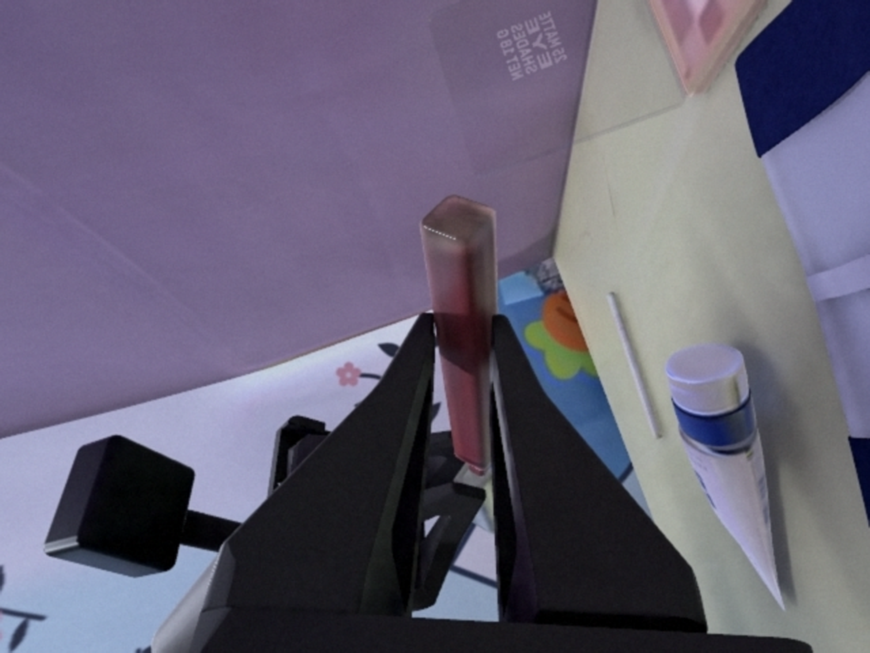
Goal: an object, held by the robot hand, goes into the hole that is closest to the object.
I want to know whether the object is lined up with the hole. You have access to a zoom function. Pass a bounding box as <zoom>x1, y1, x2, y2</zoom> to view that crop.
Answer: <zoom>430, 410, 570, 550</zoom>
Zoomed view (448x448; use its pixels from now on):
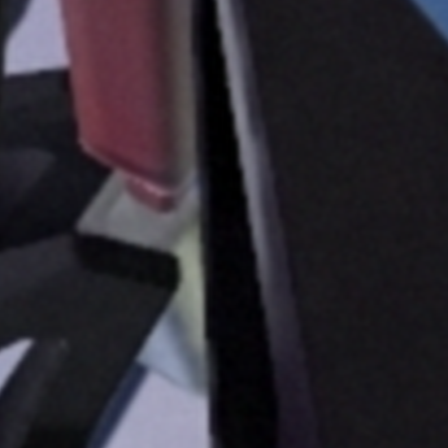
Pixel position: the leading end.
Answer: (160, 182)
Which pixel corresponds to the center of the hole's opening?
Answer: (140, 216)
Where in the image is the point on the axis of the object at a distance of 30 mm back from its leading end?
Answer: (146, 30)
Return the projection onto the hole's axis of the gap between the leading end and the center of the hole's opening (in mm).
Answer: 17.3 mm
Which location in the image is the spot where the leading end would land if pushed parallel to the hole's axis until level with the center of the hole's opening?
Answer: (186, 246)
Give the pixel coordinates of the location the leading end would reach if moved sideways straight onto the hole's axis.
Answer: (112, 150)
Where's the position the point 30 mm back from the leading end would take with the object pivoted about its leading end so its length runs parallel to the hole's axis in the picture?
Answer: (107, 46)
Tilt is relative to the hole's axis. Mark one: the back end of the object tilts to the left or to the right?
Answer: right
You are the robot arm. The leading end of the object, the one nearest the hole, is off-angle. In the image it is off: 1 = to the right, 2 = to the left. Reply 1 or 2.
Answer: 2
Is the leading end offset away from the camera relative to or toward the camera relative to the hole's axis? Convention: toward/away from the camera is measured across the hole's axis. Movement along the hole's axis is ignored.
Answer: Toward
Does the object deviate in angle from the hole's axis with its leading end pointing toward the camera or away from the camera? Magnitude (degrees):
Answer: 0 degrees
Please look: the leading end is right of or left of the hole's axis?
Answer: Right
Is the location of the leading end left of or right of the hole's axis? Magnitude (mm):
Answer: Right, 3.4 mm
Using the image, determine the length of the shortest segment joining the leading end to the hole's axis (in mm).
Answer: 6.4 mm
